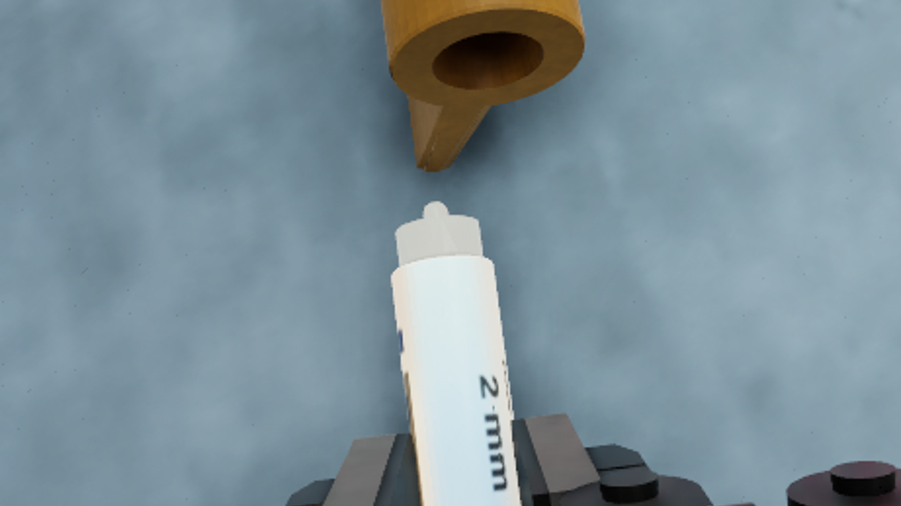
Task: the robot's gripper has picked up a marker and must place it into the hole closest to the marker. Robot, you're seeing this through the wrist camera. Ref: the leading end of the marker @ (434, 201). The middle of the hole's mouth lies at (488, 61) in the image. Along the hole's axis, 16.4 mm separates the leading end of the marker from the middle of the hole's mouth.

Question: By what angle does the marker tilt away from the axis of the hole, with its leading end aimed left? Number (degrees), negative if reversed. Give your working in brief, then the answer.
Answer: Leading end at (434, 201)
30 mm back along its center line: (462, 431)
If it were straight, that would be at (464, 427)
The difference has a component of 3.9 px left
At about 8.06 px/mm, that's 3.9 / 8.06 = 0.5 mm
Its back end leans asin(0.5 / 30) = 1° that way, so its leading end points right
=> -1
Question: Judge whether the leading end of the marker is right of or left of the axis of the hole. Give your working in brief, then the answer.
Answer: Leading end at (434, 201), hole at (488, 61)
Gap along the axis ≈ 16.4 mm
Pushed straight in, it lands at (418, 88)
Its miss has a component of 72.6 px left
Scale that way ≈ 7.59 px/mm
Offset = 72.6 / 7.59 = 9.6 mm
=> Left
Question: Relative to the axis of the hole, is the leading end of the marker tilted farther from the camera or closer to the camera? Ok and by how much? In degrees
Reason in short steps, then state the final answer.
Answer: Leading end at (434, 201)
30 mm back along its center line: (462, 431)
If it were straight, that would be at (464, 427)
The difference has a component of 4.5 px farther from the camera
At about 1.58 px/mm, that's 4.5 / 1.58 = 2.8 mm
Its back end leans asin(2.8 / 30) = 5° that way, so its leading end points closer to the camera
=> Closer, 5°
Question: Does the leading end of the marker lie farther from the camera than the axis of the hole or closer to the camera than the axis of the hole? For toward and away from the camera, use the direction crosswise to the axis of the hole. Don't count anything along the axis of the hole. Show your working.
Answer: Leading end at (434, 201), hole at (488, 61)
Gap along the axis ≈ 16.4 mm
Pushed straight in, it lands at (418, 88)
Its miss has a component of 15.9 px farther from the camera
Scale that way ≈ 3.65 px/mm
Offset = 15.9 / 3.65 = 4.4 mm
=> Farther
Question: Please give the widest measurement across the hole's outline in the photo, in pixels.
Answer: 113 px
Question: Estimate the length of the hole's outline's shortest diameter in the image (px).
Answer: 55 px
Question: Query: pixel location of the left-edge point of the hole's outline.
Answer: (432, 70)
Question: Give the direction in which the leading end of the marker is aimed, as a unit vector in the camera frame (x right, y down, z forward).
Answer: [-0.12, -0.98, 0.18]
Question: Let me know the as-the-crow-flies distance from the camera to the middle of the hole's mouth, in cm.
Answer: 15.7 cm
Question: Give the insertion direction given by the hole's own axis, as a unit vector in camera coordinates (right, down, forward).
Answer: [-0.14, -0.95, 0.27]
